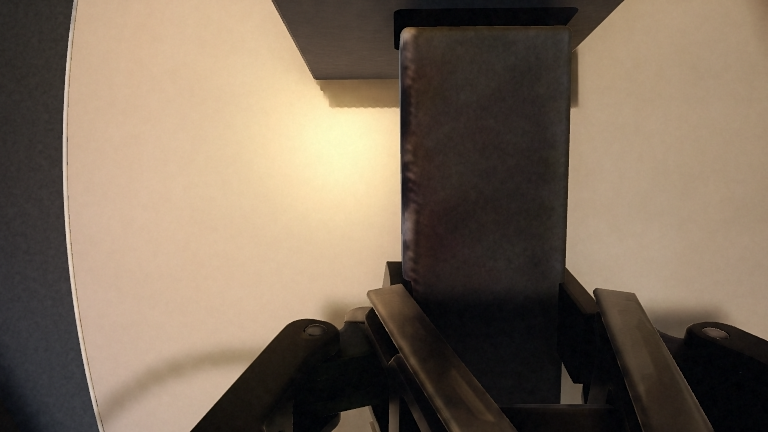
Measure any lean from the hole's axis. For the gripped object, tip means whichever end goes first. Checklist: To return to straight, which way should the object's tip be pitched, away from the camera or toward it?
The tip should be pitched 8° away from the camera.
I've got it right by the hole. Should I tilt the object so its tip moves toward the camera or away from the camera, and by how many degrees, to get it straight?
Tip away from the camera, 8°
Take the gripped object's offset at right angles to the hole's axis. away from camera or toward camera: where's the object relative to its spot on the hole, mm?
toward camera, 2 mm
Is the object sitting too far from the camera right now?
No
